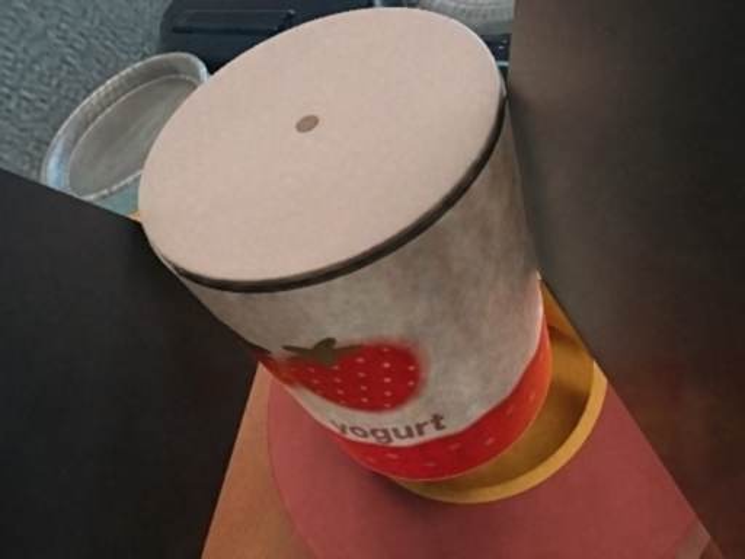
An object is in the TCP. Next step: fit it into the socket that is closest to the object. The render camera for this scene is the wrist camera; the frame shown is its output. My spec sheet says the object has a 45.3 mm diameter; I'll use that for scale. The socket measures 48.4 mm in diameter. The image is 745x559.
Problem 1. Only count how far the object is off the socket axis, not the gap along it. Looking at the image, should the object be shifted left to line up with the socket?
No
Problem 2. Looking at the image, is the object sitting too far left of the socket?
Yes
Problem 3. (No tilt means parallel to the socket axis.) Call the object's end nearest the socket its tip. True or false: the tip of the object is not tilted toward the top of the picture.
True
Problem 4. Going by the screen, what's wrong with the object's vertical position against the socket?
It's low
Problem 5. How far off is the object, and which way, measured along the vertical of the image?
2.2 mm toward the bottom
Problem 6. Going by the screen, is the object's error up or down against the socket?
The error is down on the screen.
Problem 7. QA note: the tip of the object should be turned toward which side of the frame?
Right
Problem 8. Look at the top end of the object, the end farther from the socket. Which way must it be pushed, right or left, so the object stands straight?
Left
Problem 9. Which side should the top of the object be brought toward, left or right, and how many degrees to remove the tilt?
Left, 5°
